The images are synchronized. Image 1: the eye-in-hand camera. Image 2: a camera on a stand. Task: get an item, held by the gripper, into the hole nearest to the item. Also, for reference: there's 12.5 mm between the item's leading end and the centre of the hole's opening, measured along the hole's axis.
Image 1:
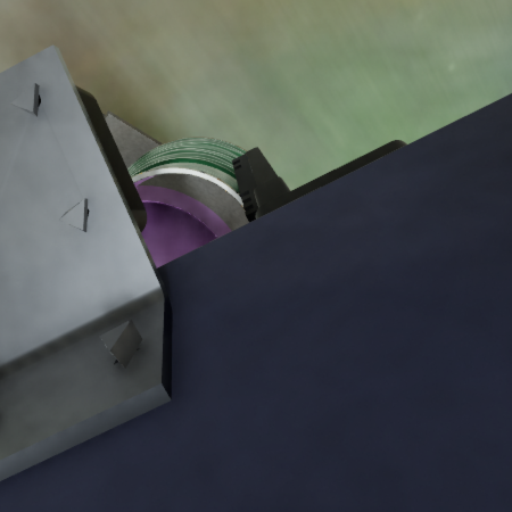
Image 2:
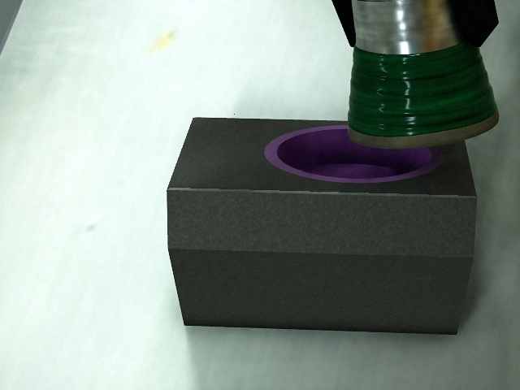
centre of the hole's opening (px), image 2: (353, 152)
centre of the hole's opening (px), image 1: (143, 298)
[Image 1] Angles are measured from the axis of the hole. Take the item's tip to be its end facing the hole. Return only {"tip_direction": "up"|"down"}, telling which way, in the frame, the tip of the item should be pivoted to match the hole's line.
{"tip_direction": "down"}
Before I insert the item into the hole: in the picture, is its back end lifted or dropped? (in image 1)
Dropped
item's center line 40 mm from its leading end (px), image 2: (412, 24)
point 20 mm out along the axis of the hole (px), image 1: (137, 305)
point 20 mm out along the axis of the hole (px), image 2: (355, 103)
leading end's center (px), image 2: (423, 127)
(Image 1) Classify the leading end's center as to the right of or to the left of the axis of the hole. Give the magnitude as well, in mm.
right, 17.6 mm
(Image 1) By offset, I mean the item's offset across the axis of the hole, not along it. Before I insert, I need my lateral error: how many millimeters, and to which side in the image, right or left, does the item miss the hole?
17.6 mm, right
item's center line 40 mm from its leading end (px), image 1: (182, 253)
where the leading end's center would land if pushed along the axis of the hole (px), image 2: (421, 157)
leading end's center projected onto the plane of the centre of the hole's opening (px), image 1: (198, 232)
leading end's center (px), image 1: (199, 233)
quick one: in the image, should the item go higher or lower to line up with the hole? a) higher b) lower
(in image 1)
b
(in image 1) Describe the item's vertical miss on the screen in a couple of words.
Too far up
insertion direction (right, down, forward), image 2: [0.00, 0.94, 0.35]
